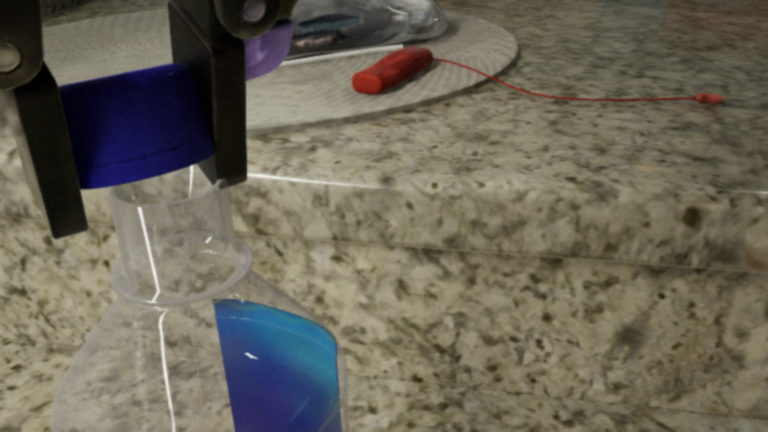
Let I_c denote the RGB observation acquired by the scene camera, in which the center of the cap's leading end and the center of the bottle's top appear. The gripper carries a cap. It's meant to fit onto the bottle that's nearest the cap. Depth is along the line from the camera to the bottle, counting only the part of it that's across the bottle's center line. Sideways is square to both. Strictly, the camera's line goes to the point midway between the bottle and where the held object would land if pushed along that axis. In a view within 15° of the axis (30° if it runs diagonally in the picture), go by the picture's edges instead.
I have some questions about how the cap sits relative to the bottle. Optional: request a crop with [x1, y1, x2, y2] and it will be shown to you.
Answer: [10, 10, 330, 330]
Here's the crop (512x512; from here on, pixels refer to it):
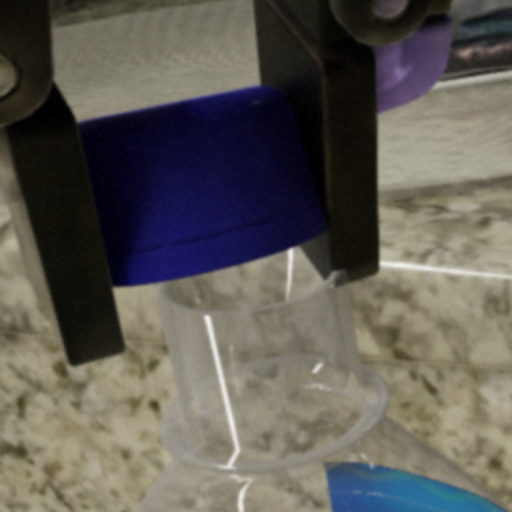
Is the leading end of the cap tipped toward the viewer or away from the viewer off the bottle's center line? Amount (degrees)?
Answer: toward, 13°
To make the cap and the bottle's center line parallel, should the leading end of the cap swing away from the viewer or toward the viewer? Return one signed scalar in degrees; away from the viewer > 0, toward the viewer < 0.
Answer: 13
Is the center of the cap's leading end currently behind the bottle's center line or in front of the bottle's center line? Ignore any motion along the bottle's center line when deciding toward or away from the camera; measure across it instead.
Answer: in front
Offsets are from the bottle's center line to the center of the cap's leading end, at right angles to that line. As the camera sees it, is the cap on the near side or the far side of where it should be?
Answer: the near side
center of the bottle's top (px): (252, 276)
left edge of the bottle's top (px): (153, 292)
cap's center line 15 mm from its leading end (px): (182, 141)
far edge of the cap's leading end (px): (216, 239)
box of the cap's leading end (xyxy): [97, 224, 328, 288]
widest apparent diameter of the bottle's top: 192 px
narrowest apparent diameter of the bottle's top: 68 px
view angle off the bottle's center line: 68°
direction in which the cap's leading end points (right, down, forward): [0.19, 0.94, 0.28]
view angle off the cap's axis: 82°
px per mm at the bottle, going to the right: 7.6
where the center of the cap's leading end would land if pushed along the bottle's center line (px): (222, 285)
